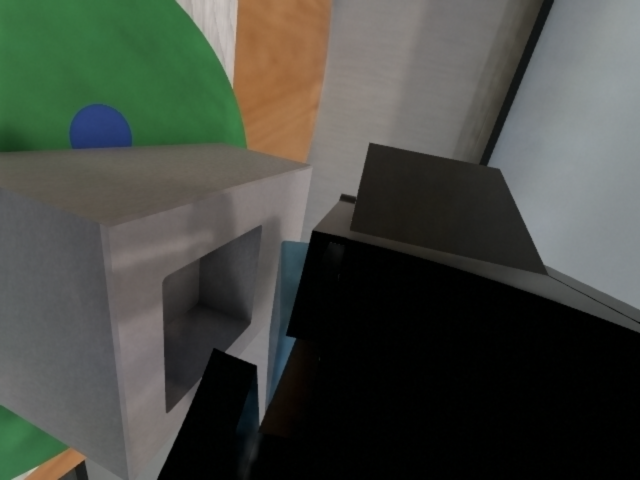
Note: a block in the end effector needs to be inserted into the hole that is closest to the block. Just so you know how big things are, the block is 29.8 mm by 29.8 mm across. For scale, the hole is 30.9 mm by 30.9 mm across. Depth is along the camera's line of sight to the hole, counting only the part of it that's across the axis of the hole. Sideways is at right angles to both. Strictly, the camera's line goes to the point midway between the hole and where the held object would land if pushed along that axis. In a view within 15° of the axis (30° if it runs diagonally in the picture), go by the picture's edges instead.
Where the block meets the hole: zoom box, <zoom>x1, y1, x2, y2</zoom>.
<zoom>90, 110, 450, 470</zoom>
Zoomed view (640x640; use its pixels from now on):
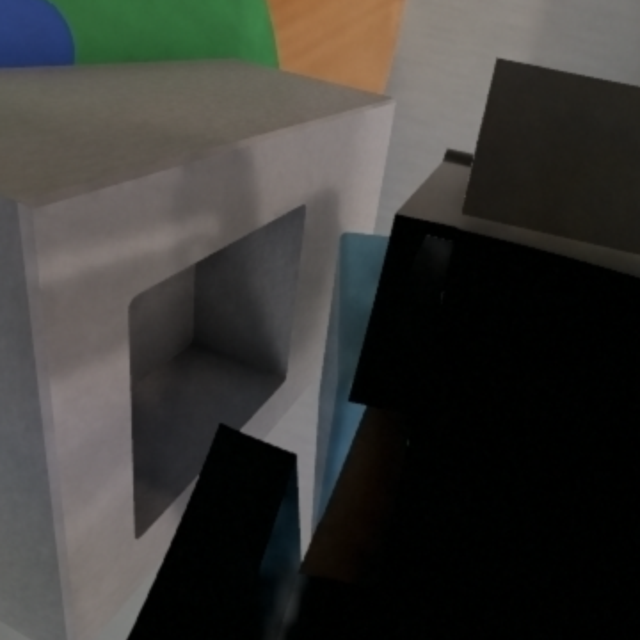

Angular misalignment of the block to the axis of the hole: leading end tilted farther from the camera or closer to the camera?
Closer

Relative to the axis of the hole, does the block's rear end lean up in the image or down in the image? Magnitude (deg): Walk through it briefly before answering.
Leading end at [325, 388]
10 mm back along its center line: [404, 393]
If it were straight, that would be at [400, 418]
The difference has a component of 25.9 px up in the image
At about 8.45 px/mm, that's 25.9 / 8.45 = 3.1 mm
Its rear end leans asin(3.1 / 10) = 18° that way, so its leading end points down in the image
Answer: Up, 18°

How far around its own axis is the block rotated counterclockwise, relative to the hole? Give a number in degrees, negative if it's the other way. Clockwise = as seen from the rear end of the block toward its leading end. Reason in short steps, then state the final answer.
Across its leading end, its midline runs from [314, 470] to [339, 288]
Matched to the hole, that would run from [313, 475] to [339, 284]
So it's rolled about 3° counterclockwise
Answer: 3

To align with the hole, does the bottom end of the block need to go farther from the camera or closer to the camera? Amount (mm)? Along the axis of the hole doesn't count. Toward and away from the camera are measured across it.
Closer, 4.1 mm

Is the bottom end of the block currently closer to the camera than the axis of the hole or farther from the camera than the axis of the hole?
Farther

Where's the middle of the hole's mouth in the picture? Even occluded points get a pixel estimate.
[231, 352]

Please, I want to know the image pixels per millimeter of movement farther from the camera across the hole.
3.7

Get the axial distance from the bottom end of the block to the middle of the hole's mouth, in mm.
11.7 mm

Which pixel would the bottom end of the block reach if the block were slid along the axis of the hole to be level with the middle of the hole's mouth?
[245, 356]
